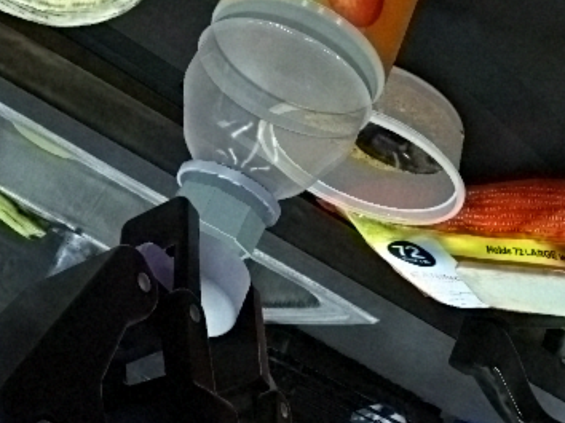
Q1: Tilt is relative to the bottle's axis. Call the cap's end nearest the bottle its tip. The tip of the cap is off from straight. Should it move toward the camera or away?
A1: toward
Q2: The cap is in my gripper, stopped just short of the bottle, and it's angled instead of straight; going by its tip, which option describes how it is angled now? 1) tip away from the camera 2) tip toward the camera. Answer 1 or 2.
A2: 1
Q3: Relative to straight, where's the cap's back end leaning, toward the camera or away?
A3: It's leaning toward the camera.
